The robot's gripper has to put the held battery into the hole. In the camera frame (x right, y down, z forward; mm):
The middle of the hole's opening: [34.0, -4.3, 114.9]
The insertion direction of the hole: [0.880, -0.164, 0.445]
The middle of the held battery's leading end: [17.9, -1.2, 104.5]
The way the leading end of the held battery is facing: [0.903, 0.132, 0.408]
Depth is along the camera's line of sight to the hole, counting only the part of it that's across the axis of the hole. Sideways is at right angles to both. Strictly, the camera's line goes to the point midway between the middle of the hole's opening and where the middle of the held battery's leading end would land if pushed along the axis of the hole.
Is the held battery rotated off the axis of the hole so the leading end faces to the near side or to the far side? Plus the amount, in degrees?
1 deg to the near side
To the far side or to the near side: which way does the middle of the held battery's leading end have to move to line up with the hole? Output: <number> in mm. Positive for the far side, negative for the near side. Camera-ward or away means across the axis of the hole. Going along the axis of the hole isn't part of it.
2
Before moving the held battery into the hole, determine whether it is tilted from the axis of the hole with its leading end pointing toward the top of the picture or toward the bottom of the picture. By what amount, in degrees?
17 deg down
